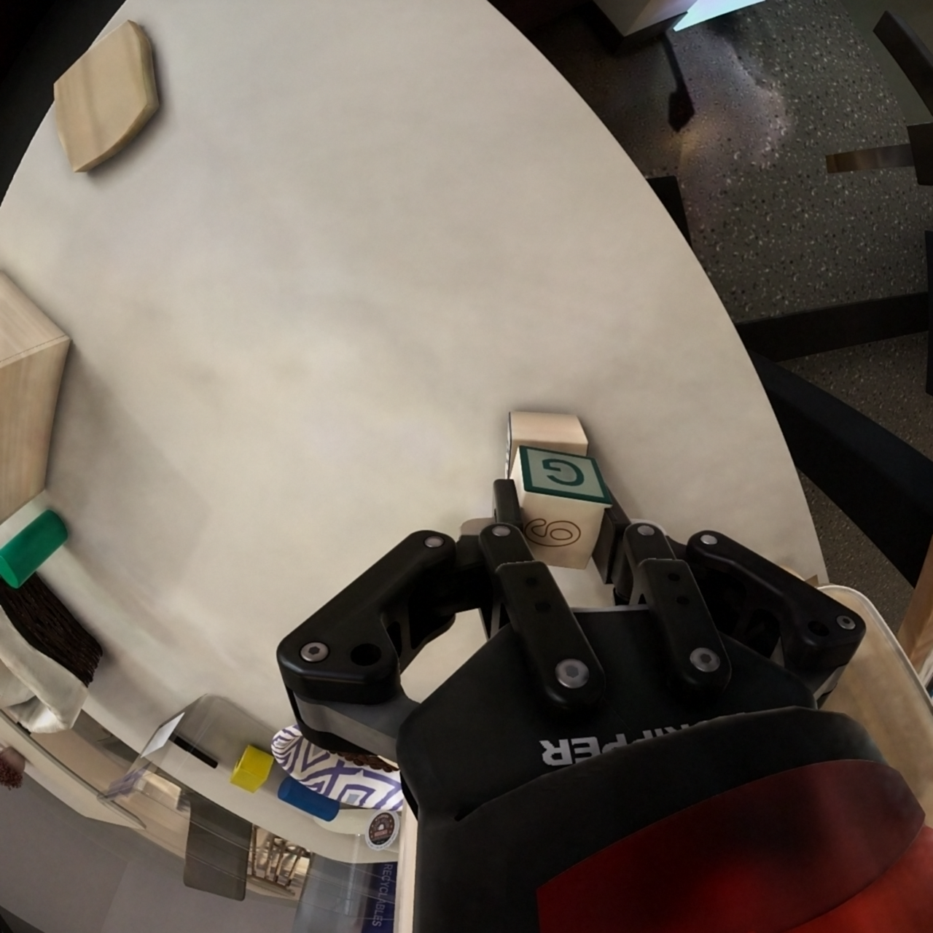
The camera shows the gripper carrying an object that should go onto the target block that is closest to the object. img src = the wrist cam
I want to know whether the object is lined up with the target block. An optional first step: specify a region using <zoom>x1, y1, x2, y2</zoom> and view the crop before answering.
<zoom>480, 420, 620, 560</zoom>
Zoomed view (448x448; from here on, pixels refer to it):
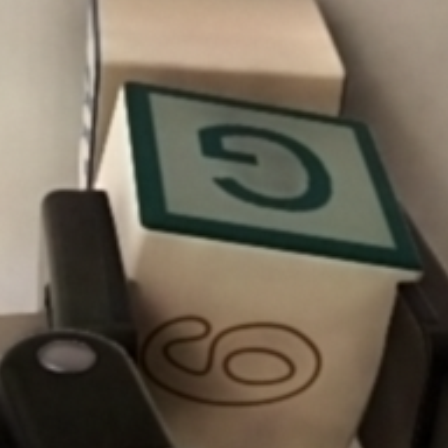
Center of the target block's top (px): (211, 179)
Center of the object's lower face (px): (216, 205)
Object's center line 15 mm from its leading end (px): (230, 279)
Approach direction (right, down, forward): [0.06, -0.45, 0.89]
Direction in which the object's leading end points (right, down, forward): [0.03, -0.52, 0.86]
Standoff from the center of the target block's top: 3 mm
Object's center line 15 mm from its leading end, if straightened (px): (227, 271)
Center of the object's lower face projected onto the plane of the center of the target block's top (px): (213, 194)
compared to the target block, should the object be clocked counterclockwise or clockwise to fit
counterclockwise
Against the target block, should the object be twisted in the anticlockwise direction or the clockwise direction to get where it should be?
anticlockwise
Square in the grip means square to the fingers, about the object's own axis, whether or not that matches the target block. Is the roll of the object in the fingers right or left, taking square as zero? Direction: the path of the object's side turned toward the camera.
Right
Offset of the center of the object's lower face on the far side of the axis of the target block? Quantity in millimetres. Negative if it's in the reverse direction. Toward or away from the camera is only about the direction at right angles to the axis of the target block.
2
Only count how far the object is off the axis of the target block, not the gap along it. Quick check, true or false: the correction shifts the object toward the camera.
True
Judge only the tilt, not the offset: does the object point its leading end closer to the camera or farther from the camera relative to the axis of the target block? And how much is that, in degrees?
4° closer
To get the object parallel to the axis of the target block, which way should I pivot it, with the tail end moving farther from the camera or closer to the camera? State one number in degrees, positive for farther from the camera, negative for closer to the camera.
-4
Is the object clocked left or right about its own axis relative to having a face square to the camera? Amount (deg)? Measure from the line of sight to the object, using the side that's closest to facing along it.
24° right
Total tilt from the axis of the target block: 4°
